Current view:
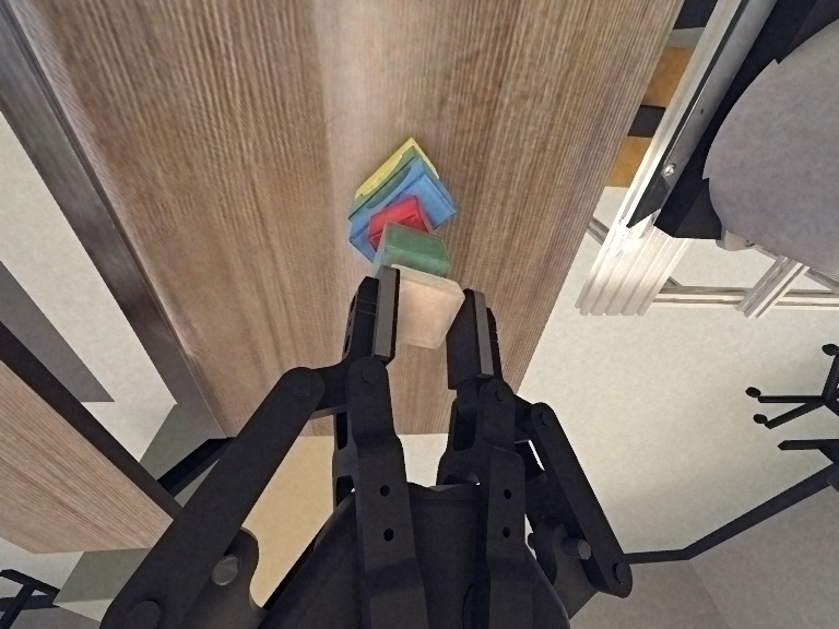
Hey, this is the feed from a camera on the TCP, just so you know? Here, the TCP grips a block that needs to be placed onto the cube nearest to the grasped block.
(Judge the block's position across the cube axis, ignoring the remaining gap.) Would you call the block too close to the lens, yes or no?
No
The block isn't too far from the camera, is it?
Yes, it is.
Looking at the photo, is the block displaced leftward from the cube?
No
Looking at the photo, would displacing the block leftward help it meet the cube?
Yes
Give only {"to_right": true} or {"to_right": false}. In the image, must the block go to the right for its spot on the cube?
{"to_right": false}
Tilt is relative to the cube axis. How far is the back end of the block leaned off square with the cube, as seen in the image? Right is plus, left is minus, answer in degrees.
7°
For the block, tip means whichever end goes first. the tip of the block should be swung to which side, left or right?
right
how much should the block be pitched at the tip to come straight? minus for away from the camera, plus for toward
+5°
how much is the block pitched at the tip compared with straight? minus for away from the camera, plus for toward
-5°
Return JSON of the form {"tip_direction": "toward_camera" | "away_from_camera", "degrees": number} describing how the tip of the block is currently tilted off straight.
{"tip_direction": "away_from_camera", "degrees": 5}
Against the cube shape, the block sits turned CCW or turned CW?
CW
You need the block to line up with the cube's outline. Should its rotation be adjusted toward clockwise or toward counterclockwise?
It should be adjusted toward counterclockwise.
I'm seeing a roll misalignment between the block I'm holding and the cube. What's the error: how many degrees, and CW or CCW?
3° CW
